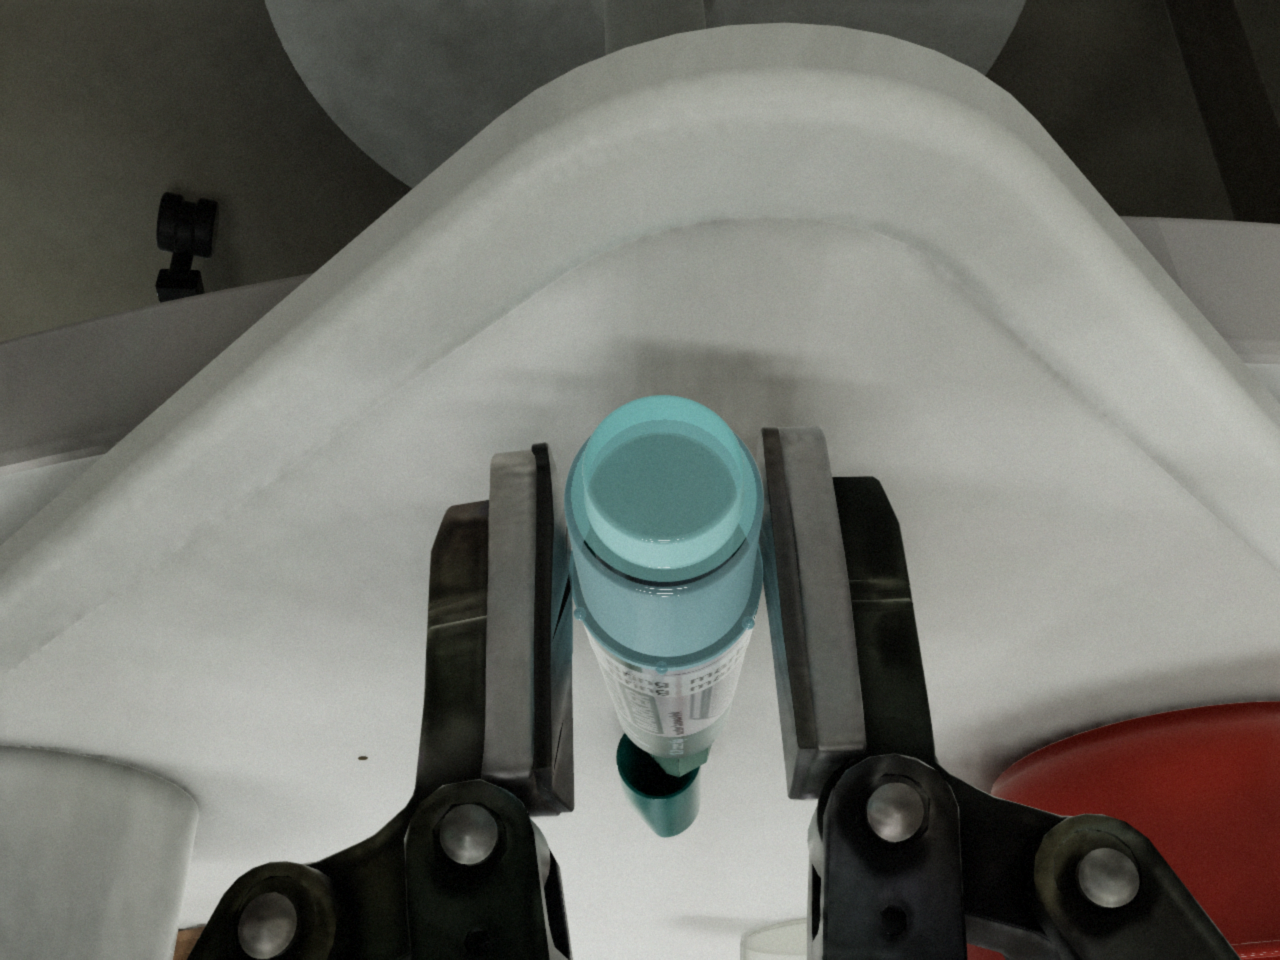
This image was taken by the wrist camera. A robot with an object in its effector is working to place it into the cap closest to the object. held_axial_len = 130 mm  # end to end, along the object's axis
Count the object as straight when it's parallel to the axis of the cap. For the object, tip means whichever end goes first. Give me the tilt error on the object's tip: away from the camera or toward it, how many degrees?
Away from the camera, 9°
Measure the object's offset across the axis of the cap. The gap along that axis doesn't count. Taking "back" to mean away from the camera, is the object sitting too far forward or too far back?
too far forward
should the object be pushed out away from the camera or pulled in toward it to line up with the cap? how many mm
pushed out away from the camera, 3.1 mm
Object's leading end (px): (674, 736)
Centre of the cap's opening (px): (659, 756)
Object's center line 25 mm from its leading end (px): (673, 708)
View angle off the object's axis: 11 degrees
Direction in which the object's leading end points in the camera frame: [0.04, 0.39, 0.92]
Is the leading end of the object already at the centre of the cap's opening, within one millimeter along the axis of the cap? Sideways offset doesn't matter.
No
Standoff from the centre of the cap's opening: 20.3 mm
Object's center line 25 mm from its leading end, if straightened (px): (672, 687)
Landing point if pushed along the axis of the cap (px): (676, 769)
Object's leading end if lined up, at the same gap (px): (656, 722)
